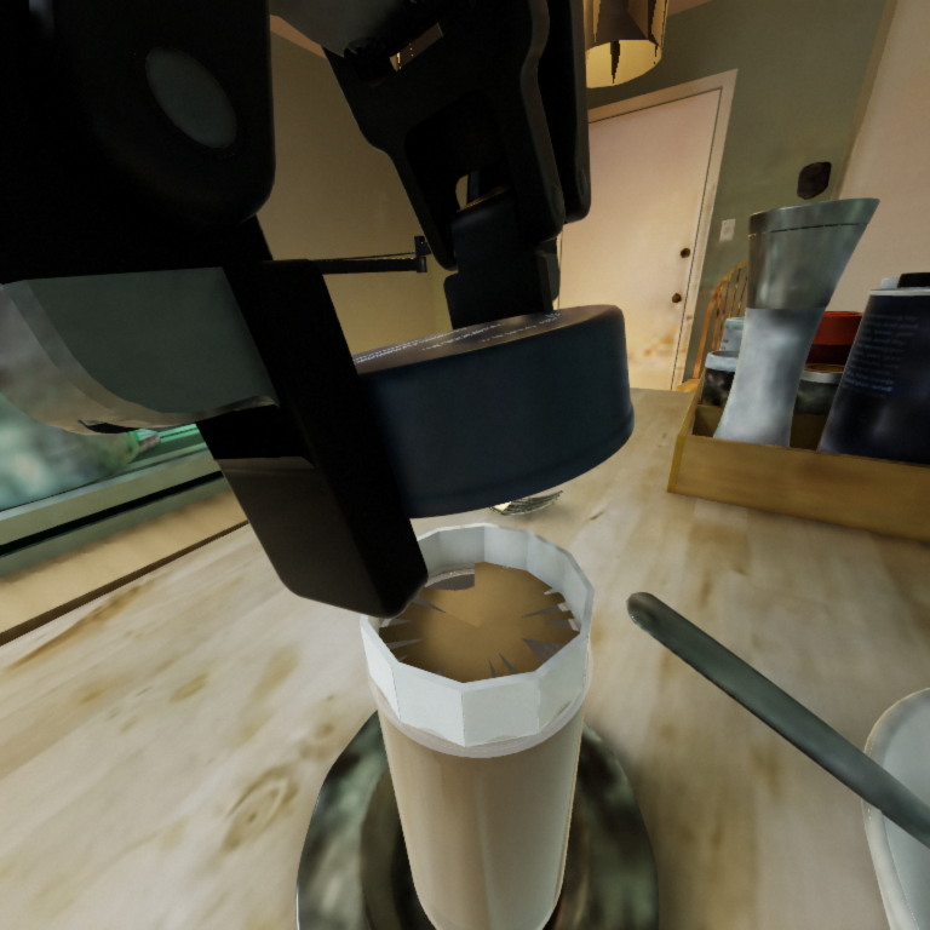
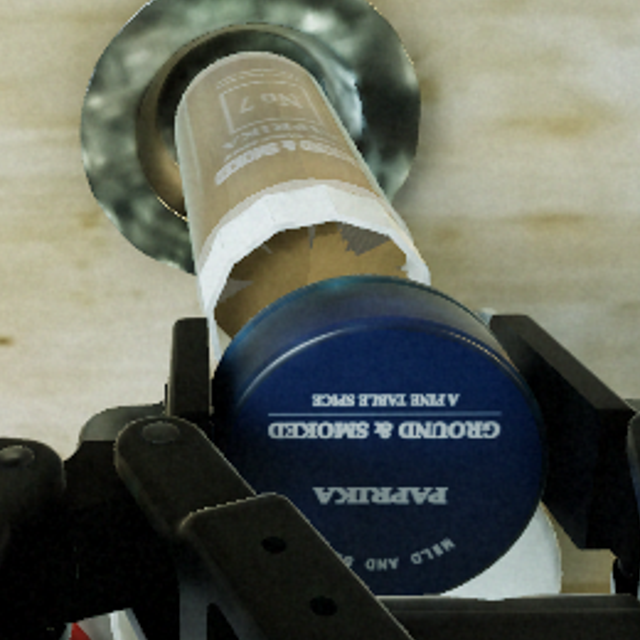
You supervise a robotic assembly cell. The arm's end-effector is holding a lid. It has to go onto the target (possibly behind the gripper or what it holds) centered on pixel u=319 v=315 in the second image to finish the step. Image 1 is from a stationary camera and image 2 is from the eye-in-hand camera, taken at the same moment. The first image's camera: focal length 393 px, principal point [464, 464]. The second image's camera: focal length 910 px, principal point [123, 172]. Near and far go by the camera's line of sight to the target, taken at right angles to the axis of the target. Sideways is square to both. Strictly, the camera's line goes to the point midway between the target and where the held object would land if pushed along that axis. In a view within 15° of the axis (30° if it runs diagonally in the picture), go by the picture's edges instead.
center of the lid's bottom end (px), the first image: [467, 437]
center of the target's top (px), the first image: [475, 584]
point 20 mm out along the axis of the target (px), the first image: [472, 496]
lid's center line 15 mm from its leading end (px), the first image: [447, 347]
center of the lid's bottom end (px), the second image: [359, 416]
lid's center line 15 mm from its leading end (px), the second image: [379, 468]
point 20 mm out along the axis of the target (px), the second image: [343, 377]
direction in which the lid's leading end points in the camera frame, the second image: [0.05, -0.27, 0.96]
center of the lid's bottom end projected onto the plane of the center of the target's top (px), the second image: [319, 313]
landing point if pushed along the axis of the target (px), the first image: [473, 584]

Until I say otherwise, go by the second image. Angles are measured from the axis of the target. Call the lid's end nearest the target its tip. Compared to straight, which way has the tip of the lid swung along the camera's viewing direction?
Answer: Away from the camera

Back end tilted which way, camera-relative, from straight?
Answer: Toward the camera.

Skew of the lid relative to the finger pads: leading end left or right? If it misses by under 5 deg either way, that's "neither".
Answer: neither
